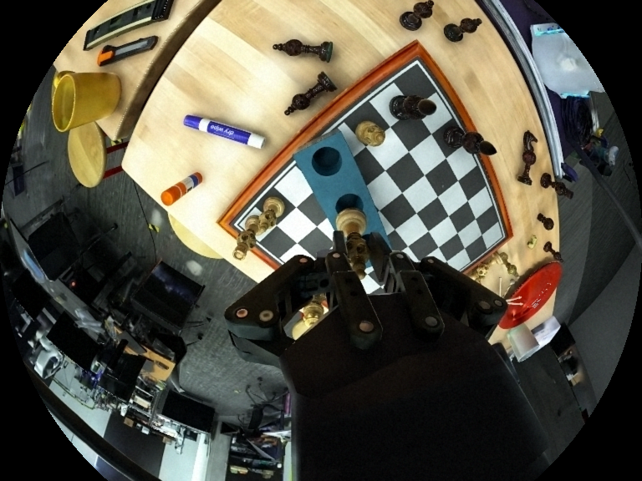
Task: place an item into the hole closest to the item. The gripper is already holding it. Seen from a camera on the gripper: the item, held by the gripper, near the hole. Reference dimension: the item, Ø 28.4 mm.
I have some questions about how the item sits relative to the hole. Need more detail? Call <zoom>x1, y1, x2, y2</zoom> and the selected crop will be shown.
<zoom>260, 170, 400, 310</zoom>
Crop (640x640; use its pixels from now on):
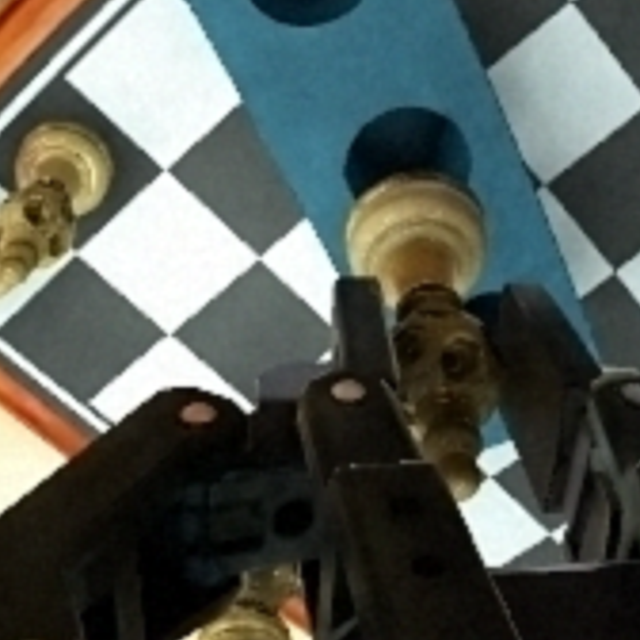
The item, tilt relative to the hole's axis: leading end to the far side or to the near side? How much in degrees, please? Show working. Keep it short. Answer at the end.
Leading end at [415, 230]
50 mm back along its center line: [448, 408]
If it were straight, that would be at [449, 378]
The difference has a component of 30.3 px to the far side
At about 5.09 px/mm, that's 30.3 / 5.09 = 6.0 mm
Its rear end leans asin(6.0 / 50) = 7° that way, so its leading end points to the near side
=> near side, 7°
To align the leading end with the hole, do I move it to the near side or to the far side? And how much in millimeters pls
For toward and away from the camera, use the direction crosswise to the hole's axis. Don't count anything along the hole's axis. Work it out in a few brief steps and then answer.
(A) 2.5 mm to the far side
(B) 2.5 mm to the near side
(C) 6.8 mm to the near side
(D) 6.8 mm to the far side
Leading end at [415, 230], hole at [408, 167]
Gap along the axis ≈ 35.5 mm
Pushed straight in, it lands at [398, 159]
Its miss has a component of 9.9 px to the near side
Scale that way ≈ 4.0 px/mm
Offset = 9.9 / 4.0 = 2.5 mm
=> A
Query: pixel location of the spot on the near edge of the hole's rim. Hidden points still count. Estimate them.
[393, 108]
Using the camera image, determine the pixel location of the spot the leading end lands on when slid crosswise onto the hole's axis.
[427, 239]
